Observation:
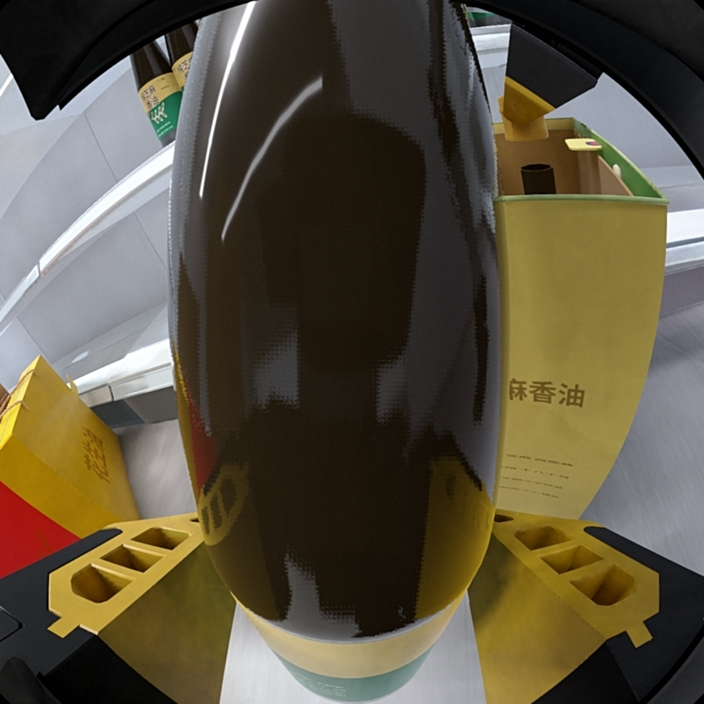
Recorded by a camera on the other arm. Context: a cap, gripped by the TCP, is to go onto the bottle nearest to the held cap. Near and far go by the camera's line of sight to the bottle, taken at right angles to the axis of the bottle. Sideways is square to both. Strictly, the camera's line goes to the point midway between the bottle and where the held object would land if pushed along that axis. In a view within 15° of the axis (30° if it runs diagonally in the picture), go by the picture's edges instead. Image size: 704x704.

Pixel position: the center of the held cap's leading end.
x=527, y=137
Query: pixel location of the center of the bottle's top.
x=535, y=167
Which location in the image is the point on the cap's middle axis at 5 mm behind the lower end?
x=525, y=131
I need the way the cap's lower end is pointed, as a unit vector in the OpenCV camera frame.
[0.34, 0.72, 0.60]
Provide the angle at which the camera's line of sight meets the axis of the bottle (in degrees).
77°
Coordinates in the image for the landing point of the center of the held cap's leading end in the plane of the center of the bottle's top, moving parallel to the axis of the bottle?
x=532, y=168
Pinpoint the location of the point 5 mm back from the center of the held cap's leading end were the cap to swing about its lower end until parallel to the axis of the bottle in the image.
x=525, y=131
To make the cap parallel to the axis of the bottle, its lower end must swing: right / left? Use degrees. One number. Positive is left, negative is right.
-1
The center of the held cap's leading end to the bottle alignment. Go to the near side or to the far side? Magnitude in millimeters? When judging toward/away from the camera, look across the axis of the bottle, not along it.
Can't tell exactly from this view: probably between 7.0 mm to the near side and 8.0 mm to the far side. A closer look or another angle would help.
